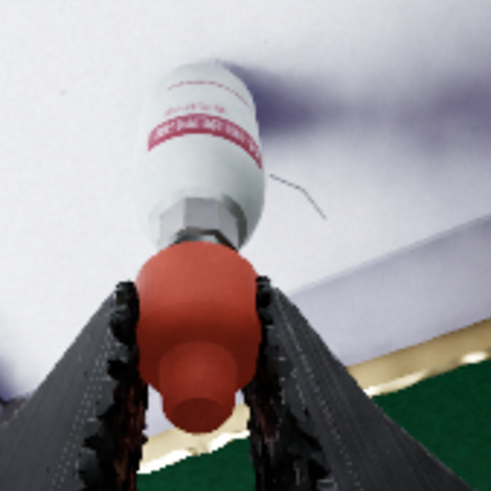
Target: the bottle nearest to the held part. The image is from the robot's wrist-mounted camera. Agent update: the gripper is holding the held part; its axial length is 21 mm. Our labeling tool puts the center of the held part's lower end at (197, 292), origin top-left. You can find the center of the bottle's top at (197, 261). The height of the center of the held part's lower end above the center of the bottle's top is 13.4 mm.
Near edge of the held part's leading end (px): (196, 240)
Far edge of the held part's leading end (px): (197, 339)
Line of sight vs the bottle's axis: 39 deg
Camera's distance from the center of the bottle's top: 11.2 cm
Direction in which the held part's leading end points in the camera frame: [-0.01, -0.48, 0.87]
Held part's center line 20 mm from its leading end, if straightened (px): (198, 406)
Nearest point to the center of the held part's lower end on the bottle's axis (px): (197, 318)
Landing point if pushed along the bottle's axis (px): (196, 236)
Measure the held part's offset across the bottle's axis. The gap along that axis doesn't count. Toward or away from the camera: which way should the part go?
Away from the camera
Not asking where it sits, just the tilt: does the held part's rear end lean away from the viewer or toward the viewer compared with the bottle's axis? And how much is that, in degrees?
Away, 1 deg
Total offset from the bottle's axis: 0.0052 m
